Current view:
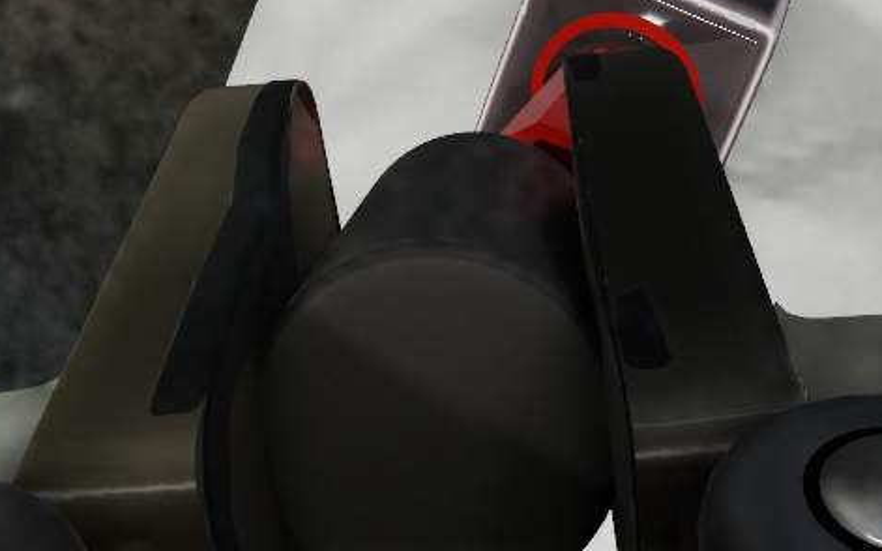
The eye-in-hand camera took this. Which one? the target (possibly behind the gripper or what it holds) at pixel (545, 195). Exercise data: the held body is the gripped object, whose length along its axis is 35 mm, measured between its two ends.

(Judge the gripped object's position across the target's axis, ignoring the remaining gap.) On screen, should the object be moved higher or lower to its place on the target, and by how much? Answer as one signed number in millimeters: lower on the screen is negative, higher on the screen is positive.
-4 mm

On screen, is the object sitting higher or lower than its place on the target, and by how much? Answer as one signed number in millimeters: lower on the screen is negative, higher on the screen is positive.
+4 mm

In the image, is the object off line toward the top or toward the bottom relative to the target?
Toward the top

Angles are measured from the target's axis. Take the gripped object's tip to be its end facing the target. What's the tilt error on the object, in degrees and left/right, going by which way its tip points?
12° left

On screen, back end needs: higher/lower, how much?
Lower, 9°

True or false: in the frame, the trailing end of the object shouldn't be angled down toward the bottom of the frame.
False

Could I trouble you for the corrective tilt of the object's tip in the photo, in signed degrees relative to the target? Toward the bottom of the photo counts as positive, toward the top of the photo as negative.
-9°
